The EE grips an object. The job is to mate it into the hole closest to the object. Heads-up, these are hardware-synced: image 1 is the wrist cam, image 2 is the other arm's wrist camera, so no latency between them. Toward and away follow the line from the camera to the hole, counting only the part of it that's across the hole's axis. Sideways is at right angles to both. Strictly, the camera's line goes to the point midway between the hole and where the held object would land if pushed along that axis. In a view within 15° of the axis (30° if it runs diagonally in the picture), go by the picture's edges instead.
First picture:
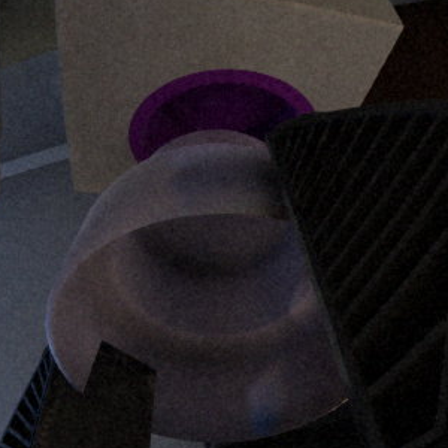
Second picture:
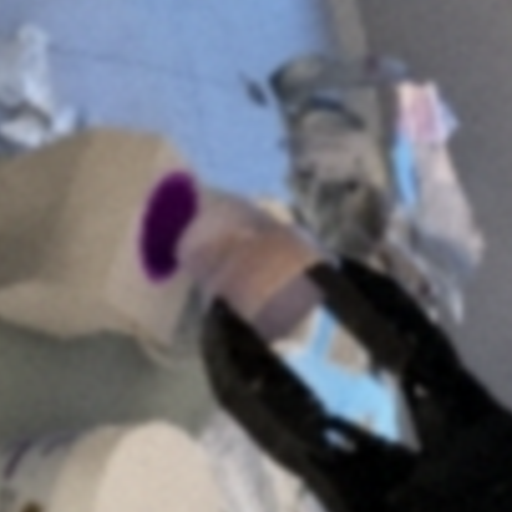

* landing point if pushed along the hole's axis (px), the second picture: [175, 220]
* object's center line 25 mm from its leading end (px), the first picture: [217, 257]
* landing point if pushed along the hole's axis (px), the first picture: [213, 152]
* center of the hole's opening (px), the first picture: [224, 142]
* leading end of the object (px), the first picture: [215, 204]
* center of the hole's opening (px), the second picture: [169, 227]
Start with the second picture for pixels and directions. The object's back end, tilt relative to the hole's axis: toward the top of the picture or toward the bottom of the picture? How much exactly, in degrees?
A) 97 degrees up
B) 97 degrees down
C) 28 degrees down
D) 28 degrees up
C
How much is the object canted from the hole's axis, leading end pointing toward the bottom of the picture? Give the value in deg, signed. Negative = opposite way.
-28
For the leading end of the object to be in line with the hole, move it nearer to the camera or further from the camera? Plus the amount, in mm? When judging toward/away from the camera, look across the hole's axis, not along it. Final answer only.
3.7 mm nearer
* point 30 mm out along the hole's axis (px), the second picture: [226, 240]
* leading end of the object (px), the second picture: [210, 228]
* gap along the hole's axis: 18.8 mm
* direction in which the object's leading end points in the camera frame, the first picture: [-0.07, -0.43, 0.90]
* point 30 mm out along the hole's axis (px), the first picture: [228, 231]
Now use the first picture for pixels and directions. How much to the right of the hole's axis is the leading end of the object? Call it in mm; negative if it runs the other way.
-3.3
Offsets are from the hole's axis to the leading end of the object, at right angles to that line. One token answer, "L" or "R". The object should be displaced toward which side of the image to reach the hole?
R
